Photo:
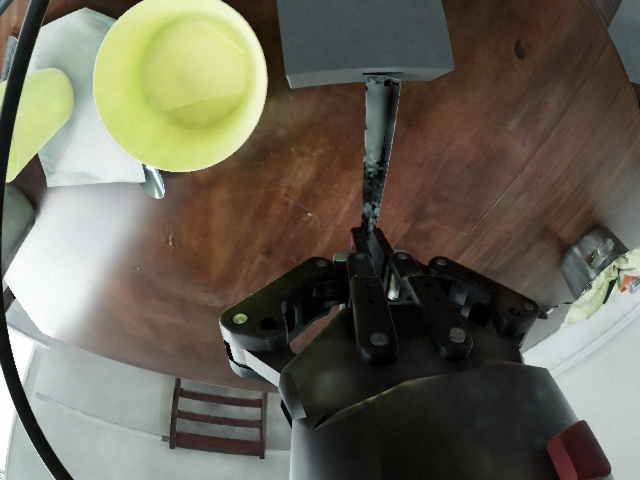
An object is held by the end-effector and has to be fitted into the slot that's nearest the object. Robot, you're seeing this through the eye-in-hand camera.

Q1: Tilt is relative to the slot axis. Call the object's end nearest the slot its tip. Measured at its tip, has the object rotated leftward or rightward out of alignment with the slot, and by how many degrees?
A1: Rightward, 11°
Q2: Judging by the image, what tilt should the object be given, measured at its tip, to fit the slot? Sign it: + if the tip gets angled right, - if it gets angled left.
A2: -11°
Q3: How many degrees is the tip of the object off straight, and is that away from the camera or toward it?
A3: 8°, toward the camera
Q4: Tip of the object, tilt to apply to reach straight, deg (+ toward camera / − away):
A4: -8°
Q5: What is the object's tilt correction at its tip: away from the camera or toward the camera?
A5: The tip needs 8° away from the camera.
